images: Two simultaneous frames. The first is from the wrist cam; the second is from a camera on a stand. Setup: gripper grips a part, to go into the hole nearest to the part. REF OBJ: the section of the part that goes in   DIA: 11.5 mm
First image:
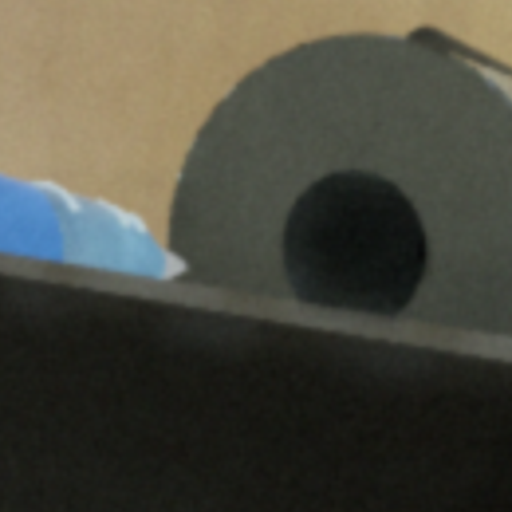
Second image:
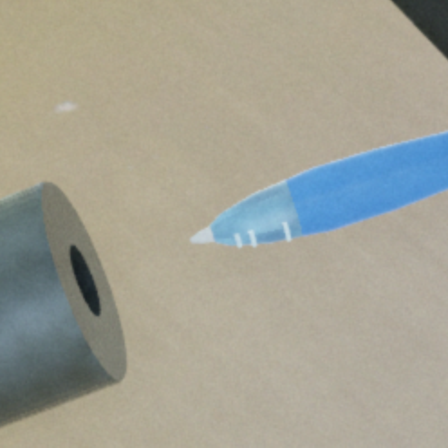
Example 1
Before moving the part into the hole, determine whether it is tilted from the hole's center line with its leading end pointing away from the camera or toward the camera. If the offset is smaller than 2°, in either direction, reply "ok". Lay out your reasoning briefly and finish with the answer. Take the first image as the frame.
If it were straight, the part would be seen about 29° from end-on
It's seen about 38° from end-on
Its tail end leans 38 - 29 = 9° away from the camera, so its leading end points toward the camera
So: Toward

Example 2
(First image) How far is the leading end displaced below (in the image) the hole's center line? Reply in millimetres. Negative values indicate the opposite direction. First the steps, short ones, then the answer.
Leading end at (182, 266), hole at (352, 248)
Gap along the axis ≈ 18.6 mm
Pushed straight in, it lands at (286, 269)
Its miss has a component of 23.9 px down in the image
Scale that way ≈ 11.98 px/mm
Offset = 23.9 / 11.98 = 2.0 mm
So: +2.0

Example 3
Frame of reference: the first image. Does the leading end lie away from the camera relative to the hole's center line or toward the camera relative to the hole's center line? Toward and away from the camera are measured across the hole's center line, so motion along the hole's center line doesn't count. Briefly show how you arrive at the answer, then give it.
The first image: leading end at (182, 266), hole at (352, 248)
The second image: leading end at (190, 240), hole at (85, 280)
Let g be the gap along the axis, d the offset away from the first image's camera, and s the offset downward in the first image
s ≈ 2.0 mm
In the first image it looks 12.8 mm out along the axis: 0.39 g + 0.92 d - 0.02 s = 12.8
In the second image it looks 19.5 mm out along the axis: 0.98 g + 0.2 d + 0.07 s = 19.5
Solving: g = 18.5 mm, d = 6.1 mm
So: Away

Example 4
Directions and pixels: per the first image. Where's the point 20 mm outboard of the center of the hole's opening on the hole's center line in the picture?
(246, 241)

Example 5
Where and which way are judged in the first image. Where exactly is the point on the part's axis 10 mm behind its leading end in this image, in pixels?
(95, 261)

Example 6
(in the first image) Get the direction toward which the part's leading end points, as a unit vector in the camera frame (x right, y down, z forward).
[0.63, 0.22, 0.74]

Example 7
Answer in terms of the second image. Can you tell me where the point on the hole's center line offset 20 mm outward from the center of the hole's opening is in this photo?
(192, 238)

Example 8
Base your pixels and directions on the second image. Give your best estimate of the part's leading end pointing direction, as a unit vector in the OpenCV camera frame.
[-0.95, 0.29, -0.06]

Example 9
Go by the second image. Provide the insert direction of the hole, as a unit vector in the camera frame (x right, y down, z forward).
[-0.93, 0.37, 0.08]

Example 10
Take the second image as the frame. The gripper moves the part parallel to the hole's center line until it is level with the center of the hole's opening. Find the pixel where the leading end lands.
(92, 278)
